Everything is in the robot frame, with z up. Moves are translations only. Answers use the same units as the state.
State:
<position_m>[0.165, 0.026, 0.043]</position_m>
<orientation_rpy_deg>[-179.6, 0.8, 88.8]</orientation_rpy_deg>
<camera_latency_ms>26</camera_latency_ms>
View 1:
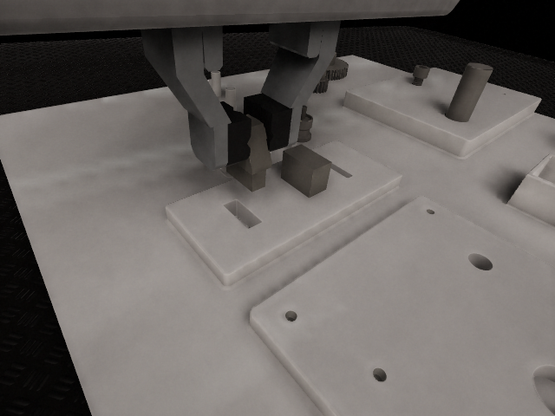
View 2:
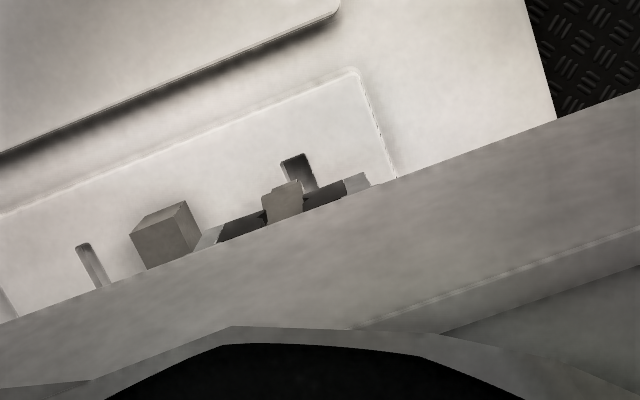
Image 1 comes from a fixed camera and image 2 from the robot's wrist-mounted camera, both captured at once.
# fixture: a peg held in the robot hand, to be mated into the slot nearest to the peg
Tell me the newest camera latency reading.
26 ms
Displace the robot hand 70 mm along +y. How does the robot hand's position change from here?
[0.000, 0.070, 0.000]
